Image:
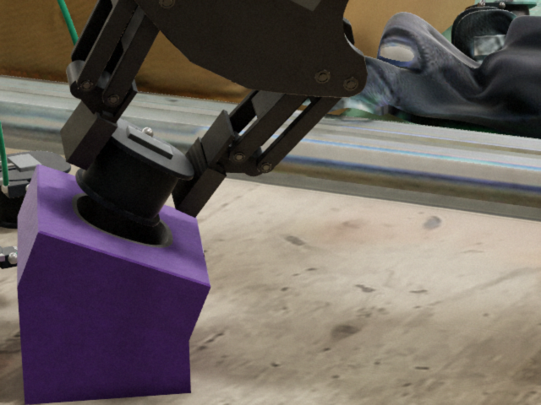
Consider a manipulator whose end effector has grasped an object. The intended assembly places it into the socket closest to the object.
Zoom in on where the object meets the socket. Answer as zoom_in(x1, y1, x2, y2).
zoom_in(0, 10, 320, 330)
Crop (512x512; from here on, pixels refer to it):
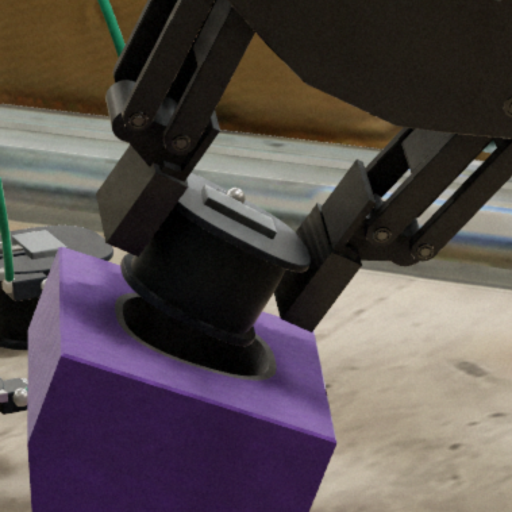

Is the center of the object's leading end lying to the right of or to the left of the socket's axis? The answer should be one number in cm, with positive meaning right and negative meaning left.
-0.44
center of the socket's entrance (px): [195, 335]
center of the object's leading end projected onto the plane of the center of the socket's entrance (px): [176, 326]
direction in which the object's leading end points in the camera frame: [-0.50, 0.84, 0.22]
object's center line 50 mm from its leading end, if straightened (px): [269, 86]

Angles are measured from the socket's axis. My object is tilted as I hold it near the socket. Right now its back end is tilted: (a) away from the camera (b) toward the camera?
a

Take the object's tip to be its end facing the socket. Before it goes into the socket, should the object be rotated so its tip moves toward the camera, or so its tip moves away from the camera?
It should be rotated so its tip moves away from the camera.

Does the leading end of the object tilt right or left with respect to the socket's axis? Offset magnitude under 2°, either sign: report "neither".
left

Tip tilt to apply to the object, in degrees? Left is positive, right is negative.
-9°
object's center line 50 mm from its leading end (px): [304, 98]
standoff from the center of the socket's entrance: 0.55 cm

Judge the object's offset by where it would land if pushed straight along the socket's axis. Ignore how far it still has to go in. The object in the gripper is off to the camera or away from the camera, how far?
Away from the camera, 1.4 mm.
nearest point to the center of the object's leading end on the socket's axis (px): [204, 312]
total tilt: 10°
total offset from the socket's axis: 0.46 cm
